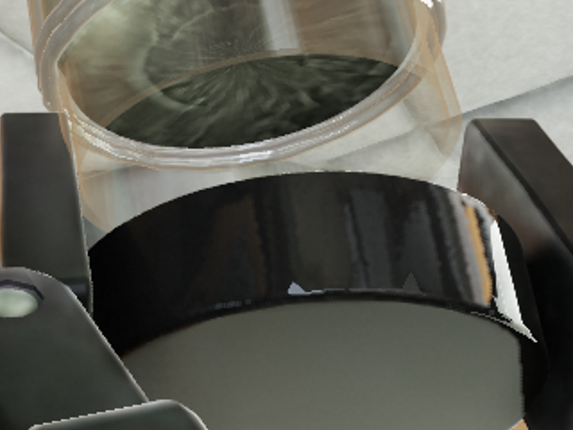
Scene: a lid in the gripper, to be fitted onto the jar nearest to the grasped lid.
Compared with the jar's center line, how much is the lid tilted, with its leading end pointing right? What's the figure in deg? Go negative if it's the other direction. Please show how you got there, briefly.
Leading end at (291, 288)
10 mm back along its center line: (305, 383)
If it were straight, that would be at (312, 384)
The difference has a component of 7.2 px left
At about 10.54 px/mm, that's 7.2 / 10.54 = 0.7 mm
Its rear end leans asin(0.7 / 10) = 4° that way, so its leading end points right
So: 4

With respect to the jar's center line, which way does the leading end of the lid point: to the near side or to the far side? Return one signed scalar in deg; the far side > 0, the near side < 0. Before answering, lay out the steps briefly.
Leading end at (291, 288)
10 mm back along its center line: (305, 383)
If it were straight, that would be at (312, 384)
The difference has a component of 1.9 px to the near side
At about 3.86 px/mm, that's 1.9 / 3.86 = 0.5 mm
Its rear end leans asin(0.5 / 10) = 3° that way, so its leading end points to the far side
So: 3

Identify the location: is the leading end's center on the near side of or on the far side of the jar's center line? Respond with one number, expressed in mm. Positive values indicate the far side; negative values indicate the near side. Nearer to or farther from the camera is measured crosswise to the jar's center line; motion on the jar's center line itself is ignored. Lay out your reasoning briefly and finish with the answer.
Leading end at (291, 288), jar at (264, 160)
Gap along the axis ≈ 11.7 mm
Pushed straight on, it lands at (268, 185)
Its miss has a component of 25.4 px to the far side
Scale that way ≈ 4.64 px/mm
Offset = 25.4 / 4.64 = 5.5 mm
So: 5.5
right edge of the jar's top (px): (464, 119)
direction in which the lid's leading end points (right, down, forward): [-0.02, -0.77, 0.64]
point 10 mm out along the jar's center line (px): (284, 249)
